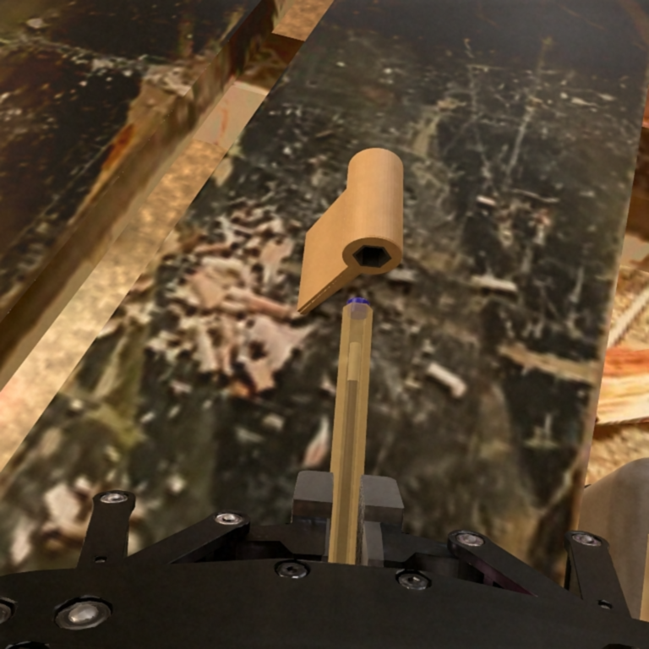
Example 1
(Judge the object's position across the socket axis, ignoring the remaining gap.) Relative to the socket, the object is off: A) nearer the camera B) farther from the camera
A

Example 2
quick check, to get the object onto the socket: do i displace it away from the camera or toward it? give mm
away from the camera, 4.4 mm

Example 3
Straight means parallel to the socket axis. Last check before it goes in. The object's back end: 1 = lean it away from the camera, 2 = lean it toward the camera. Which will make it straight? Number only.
2

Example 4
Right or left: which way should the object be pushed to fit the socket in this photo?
It should be pushed to the right.

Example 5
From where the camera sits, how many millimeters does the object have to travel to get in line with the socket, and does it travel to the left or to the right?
3.1 mm, to the right

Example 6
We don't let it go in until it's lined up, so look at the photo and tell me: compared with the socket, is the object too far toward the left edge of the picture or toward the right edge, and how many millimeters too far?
Toward the left edge, 3.1 mm
